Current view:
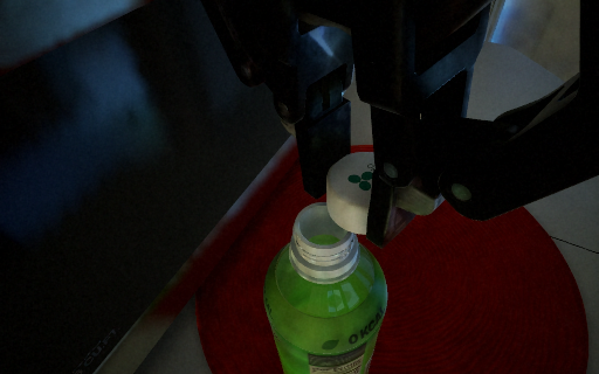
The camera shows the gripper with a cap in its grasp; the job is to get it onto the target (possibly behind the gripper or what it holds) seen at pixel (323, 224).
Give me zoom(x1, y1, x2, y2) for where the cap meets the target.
zoom(270, 100, 480, 310)
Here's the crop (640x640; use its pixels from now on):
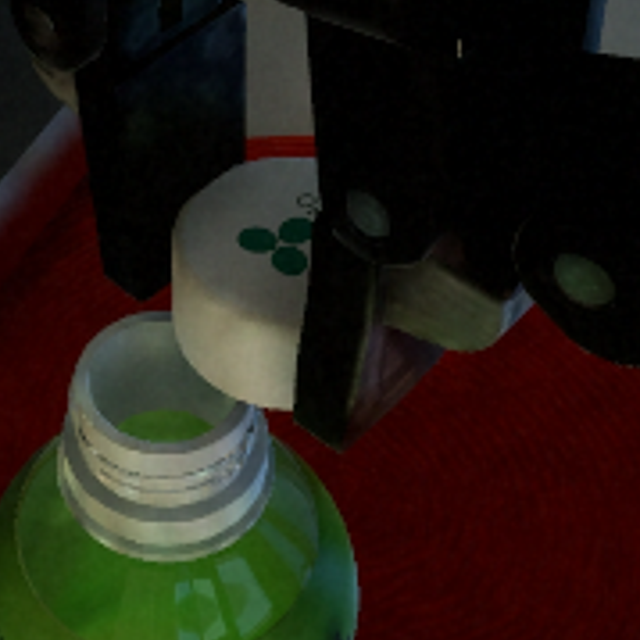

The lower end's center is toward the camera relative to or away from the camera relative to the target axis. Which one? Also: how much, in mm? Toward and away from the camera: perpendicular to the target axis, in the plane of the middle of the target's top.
Away, 6.8 mm

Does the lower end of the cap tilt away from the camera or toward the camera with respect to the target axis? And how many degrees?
Away, 2 degrees
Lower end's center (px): (284, 321)
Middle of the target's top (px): (164, 378)
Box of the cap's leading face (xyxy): [174, 240, 398, 414]
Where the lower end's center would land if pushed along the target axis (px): (281, 347)
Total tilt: 2 degrees
